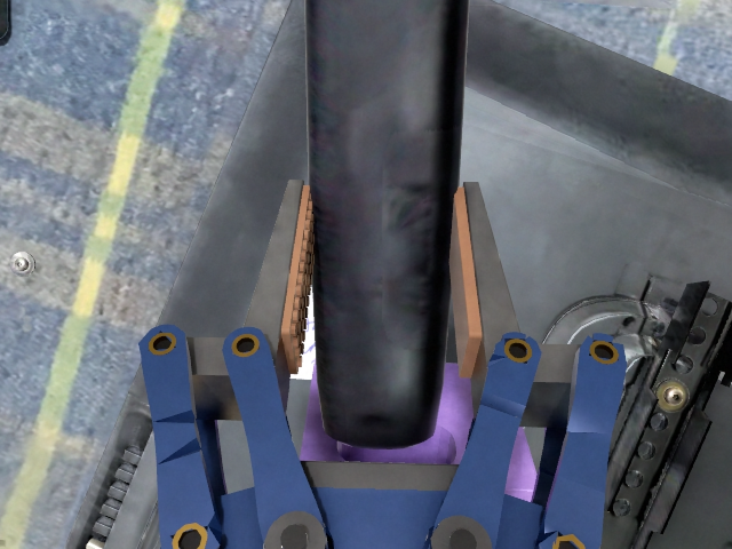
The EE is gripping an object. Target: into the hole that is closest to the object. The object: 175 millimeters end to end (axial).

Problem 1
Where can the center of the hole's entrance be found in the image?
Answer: (396,443)
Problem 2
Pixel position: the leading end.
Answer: (379,432)
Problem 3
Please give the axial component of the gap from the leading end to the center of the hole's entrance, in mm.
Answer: 7 mm
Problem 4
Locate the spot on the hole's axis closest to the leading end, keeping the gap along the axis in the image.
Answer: (397,430)
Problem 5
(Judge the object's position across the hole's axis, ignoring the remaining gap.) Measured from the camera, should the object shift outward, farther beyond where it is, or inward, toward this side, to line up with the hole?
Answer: Outward
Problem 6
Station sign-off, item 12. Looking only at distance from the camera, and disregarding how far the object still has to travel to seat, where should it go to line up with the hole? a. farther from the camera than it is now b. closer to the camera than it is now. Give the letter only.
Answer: a
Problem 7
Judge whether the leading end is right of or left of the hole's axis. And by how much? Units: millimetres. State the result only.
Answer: left, 7 mm
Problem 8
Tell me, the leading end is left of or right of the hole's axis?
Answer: left
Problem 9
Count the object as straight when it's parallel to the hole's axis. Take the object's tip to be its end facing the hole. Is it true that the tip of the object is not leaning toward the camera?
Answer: No
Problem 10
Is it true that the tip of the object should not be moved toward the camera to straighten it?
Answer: Yes
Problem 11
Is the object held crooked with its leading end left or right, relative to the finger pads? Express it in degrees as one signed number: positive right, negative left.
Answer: 0
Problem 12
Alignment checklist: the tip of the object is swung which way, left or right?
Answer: right
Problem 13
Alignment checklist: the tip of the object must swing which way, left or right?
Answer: left
